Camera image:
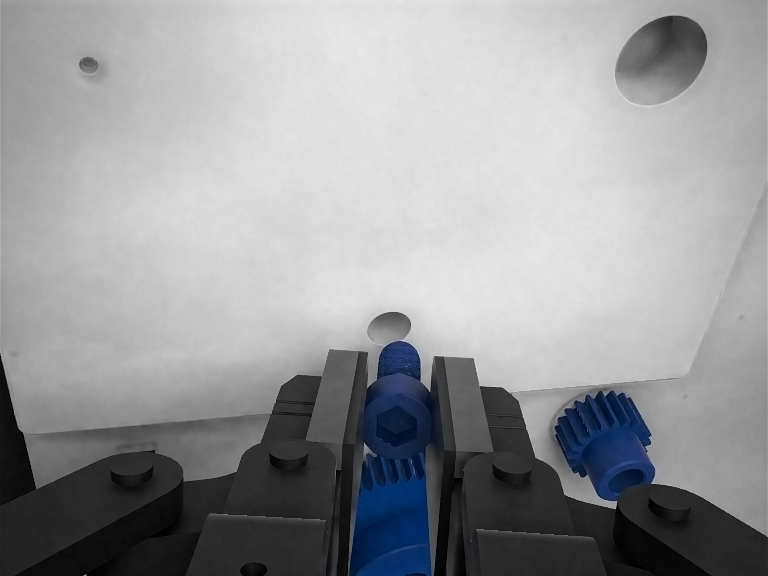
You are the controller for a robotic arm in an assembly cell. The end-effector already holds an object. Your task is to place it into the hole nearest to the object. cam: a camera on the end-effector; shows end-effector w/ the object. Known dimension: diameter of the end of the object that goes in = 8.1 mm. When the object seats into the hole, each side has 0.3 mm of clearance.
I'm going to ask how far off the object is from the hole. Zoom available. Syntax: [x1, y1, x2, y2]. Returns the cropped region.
[250, 250, 520, 520]
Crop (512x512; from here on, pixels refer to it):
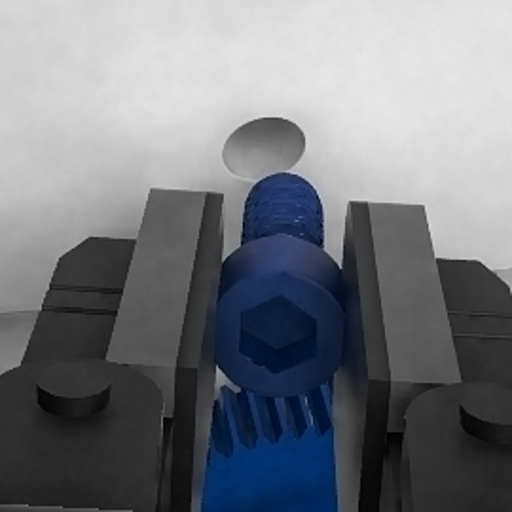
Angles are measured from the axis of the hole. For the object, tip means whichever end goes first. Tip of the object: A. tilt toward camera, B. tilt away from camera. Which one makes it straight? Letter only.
A
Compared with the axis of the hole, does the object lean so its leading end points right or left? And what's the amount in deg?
right, 7.8°
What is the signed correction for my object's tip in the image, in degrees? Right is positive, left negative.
-7.8°
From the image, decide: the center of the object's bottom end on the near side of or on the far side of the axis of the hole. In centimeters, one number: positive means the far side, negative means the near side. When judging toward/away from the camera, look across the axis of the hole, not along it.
-0.03
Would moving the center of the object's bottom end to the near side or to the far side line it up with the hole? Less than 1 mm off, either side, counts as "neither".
neither
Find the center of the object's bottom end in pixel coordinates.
x=283, y=209
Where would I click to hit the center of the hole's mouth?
x=264, y=150
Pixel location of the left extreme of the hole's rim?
x=224, y=162
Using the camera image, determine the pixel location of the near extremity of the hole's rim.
x=255, y=121
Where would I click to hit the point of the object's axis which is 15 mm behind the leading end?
x=281, y=272
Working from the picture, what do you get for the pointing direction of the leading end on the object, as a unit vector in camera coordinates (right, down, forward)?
[0.03, -0.32, 0.95]
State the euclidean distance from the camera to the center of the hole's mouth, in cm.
18.7 cm
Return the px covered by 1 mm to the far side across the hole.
6.7
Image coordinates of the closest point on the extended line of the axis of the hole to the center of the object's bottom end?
x=283, y=211
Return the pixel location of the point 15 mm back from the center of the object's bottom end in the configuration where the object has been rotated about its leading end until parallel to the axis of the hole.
x=316, y=314
